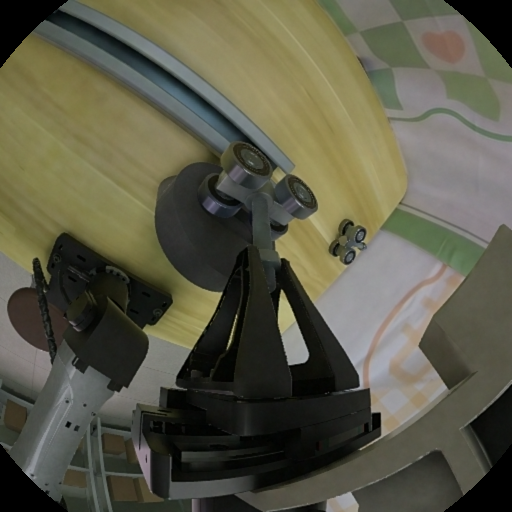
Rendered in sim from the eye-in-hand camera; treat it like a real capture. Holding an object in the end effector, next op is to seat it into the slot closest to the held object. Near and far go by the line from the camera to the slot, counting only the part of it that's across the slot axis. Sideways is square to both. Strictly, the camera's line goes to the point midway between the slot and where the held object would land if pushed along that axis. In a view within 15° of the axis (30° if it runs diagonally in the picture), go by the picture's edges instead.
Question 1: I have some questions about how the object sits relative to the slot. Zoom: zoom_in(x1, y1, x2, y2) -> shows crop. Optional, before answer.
zoom_in(120, 120, 320, 320)
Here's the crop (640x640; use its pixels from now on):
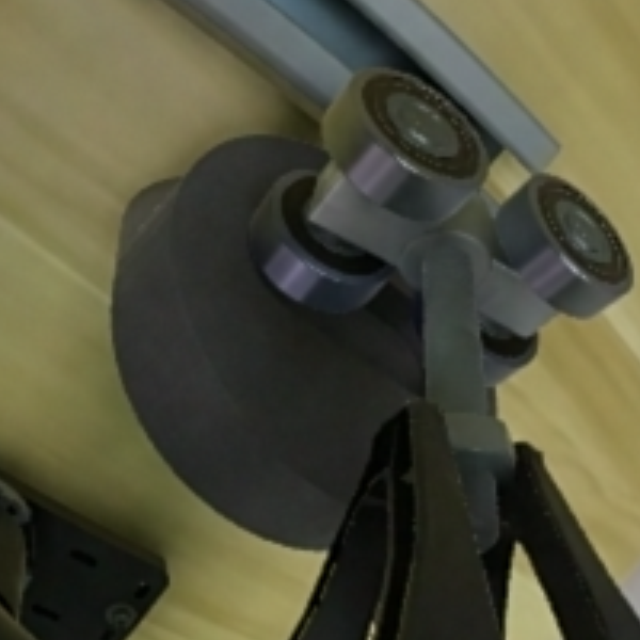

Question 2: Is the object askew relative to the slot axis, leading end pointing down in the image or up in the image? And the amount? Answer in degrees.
down, 8°

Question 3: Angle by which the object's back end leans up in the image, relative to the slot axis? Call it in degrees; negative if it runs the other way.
8

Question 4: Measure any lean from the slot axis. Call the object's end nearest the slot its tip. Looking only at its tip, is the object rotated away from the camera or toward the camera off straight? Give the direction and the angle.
Away from the camera, 7°

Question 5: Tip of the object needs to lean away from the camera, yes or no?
No

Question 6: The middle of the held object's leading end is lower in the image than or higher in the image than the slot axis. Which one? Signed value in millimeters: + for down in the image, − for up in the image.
1.5

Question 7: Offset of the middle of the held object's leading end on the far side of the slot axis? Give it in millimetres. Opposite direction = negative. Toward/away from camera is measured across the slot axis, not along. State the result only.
-15.1
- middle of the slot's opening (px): (362,307)
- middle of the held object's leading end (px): (391,294)
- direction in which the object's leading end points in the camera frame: [-0.59, 0.42, 0.69]
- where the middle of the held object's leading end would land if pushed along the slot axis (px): (339,329)
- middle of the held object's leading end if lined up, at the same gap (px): (412,273)
